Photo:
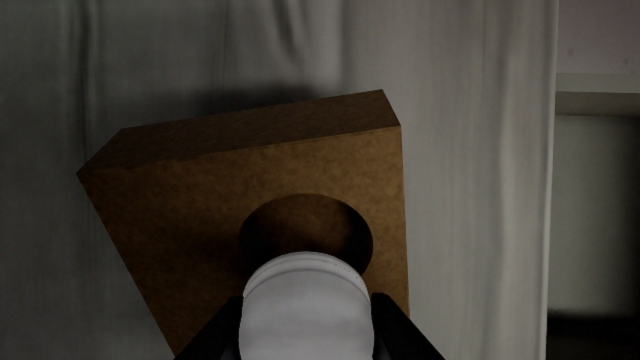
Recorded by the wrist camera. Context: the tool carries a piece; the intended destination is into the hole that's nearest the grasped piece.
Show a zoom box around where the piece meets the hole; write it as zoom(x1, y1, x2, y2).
zoom(140, 50, 450, 360)
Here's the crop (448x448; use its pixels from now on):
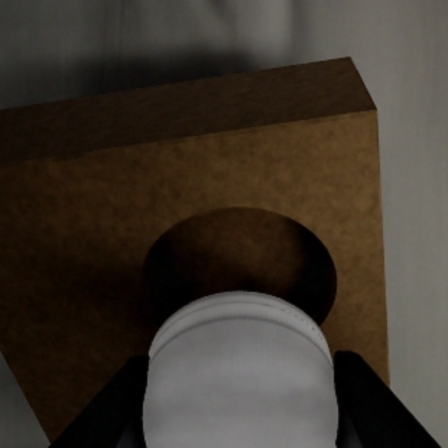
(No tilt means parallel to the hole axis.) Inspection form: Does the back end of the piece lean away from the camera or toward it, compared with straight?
The back end leans 7° toward the camera.
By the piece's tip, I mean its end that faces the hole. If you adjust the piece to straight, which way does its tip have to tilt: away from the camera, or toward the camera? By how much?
Toward the camera, 7 degrees
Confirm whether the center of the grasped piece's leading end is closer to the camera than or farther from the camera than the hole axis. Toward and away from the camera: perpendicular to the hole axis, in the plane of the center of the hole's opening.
Farther
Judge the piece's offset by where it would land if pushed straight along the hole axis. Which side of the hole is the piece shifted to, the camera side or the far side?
The far side, 10.1 mm.
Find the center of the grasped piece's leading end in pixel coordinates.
(239, 366)
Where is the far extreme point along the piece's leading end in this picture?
(238, 433)
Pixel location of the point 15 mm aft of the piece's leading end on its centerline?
(239, 434)
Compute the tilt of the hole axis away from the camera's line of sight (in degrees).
41°
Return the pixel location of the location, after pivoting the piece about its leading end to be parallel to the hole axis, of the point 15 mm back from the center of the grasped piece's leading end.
(239, 441)
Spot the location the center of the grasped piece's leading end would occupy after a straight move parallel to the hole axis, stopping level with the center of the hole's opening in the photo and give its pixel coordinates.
(239, 330)
